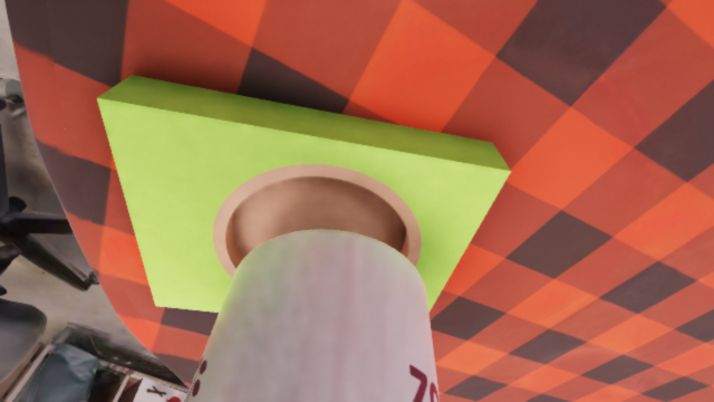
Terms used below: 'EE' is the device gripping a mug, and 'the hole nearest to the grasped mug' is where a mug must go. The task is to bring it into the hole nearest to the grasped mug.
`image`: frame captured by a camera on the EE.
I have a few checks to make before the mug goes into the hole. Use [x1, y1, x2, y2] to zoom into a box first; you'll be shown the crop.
[190, 52, 540, 402]
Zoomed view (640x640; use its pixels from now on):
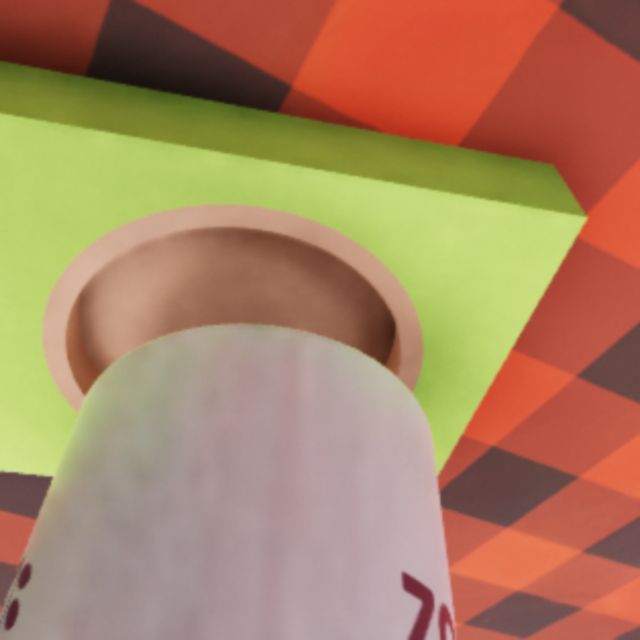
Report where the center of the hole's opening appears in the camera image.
(235, 366)
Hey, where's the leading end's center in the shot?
(257, 443)
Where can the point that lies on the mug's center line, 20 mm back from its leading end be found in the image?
(248, 522)
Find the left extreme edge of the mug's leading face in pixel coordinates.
(84, 425)
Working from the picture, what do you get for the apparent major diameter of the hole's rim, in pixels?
336
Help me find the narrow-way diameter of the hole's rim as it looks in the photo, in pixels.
237
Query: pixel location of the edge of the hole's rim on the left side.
(62, 354)
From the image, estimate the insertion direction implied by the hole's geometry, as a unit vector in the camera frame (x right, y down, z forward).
[-0.01, -0.62, 0.78]
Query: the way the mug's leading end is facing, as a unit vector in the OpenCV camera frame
[0.04, -0.64, 0.77]
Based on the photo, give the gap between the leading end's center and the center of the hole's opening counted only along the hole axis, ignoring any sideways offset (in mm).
18
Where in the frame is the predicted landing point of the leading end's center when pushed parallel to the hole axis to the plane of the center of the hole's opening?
(260, 385)
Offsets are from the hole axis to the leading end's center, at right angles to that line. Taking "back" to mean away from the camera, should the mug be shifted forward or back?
forward
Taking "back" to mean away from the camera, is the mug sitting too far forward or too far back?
too far back
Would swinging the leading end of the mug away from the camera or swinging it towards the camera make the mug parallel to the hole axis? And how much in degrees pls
1° away
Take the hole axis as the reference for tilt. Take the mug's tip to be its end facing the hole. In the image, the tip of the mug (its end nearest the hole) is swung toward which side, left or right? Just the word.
right
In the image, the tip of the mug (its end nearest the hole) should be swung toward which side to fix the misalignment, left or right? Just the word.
left
